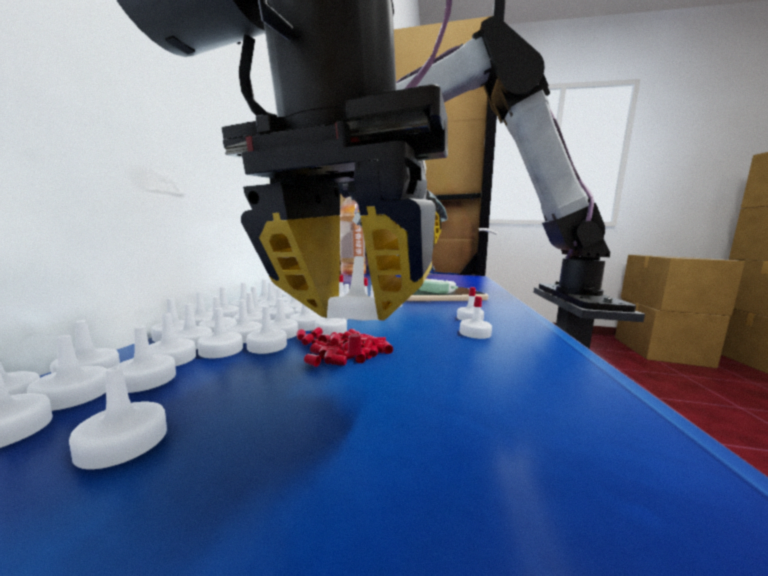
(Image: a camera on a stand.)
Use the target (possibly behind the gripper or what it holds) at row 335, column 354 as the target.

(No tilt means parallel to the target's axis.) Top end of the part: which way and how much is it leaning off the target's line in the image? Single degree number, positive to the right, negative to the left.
2°
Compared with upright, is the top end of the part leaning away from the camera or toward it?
away
